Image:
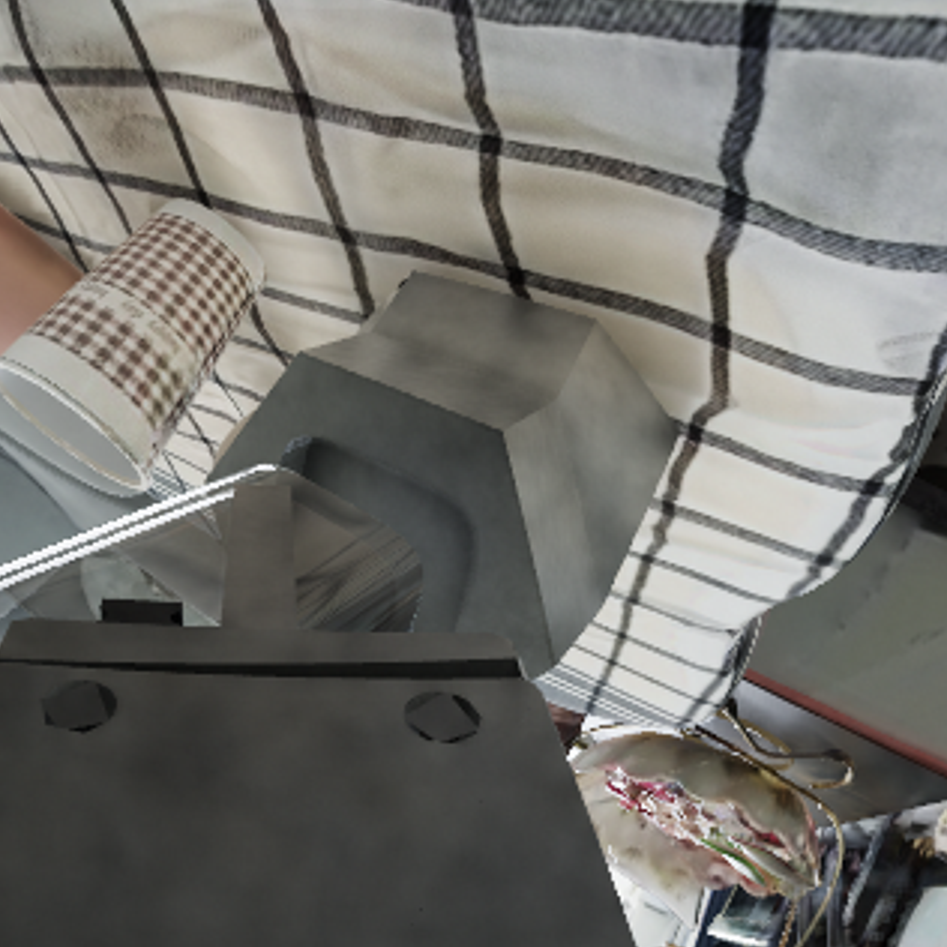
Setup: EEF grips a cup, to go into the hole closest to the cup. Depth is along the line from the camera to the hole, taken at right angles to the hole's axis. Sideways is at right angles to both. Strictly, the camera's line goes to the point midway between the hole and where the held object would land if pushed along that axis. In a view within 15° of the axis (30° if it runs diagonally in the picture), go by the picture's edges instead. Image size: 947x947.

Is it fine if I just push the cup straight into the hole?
Not yet. Roll the cup 3° anticlockwise, as seen from its back end. Then push it straight in.

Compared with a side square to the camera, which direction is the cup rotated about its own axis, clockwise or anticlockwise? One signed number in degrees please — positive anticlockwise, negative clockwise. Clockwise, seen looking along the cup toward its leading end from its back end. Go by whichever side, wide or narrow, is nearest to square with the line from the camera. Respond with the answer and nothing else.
35
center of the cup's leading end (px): (323, 586)
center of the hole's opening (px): (359, 565)
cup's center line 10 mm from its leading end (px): (298, 601)
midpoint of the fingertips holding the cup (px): (257, 625)
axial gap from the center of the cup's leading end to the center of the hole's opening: 16 mm
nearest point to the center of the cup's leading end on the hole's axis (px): (325, 588)
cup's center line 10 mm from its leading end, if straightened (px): (299, 601)
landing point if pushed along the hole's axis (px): (357, 564)
